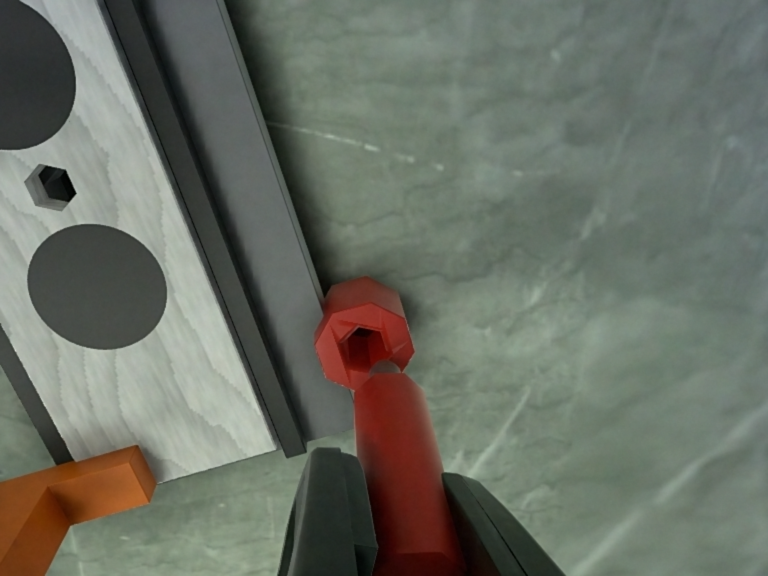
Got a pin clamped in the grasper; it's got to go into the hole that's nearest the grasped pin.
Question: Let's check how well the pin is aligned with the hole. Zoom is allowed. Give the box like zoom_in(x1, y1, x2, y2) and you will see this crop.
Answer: zoom_in(290, 330, 440, 480)
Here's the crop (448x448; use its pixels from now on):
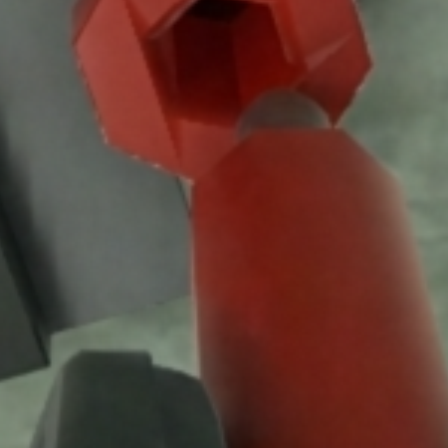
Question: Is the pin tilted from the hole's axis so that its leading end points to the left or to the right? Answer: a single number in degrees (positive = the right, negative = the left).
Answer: 1
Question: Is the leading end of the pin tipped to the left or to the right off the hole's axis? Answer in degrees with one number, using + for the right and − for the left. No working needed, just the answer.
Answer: 1
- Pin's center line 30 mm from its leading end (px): x=320, y=396
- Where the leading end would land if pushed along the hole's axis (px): x=277, y=98
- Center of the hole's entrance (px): x=224, y=57
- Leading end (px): x=279, y=112
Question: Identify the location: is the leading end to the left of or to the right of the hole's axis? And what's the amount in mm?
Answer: Right, 2.9 mm
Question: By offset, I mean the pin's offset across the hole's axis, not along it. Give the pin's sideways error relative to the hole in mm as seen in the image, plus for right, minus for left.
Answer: +2.9 mm
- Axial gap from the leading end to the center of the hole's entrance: 2.0 mm
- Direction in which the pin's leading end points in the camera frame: [-0.07, -0.36, 0.93]
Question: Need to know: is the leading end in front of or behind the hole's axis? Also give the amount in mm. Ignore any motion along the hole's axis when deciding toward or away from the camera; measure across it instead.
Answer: Behind, 3.5 mm
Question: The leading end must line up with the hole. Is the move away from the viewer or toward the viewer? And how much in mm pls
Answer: Toward, 3.5 mm
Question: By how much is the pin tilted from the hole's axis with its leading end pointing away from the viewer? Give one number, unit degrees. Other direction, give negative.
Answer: 0
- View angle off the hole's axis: 26 degrees
